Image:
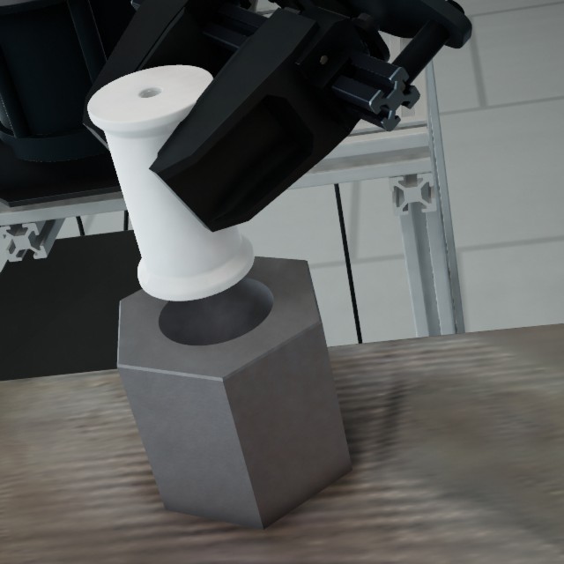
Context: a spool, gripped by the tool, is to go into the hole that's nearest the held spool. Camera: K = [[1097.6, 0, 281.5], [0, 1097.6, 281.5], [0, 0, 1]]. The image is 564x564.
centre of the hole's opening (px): [215, 309]
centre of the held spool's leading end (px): [196, 267]
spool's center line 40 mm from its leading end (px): [159, 126]
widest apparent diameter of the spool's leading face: 118 px
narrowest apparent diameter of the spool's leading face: 61 px
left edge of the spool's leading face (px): [139, 282]
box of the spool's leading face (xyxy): [139, 235, 254, 301]
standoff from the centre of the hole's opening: 15.0 mm
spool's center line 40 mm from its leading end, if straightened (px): [158, 125]
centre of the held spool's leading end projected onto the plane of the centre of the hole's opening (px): [209, 314]

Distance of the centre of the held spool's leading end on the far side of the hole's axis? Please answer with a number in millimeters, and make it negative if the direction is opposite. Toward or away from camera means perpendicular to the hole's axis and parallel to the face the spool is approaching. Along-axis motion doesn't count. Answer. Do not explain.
-1.4

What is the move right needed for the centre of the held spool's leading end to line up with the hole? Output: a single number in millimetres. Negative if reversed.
1.8

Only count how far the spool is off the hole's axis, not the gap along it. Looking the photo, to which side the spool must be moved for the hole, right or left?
Right

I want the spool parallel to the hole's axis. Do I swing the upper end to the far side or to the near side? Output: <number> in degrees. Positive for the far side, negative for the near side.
1

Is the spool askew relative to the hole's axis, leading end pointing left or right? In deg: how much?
0 deg
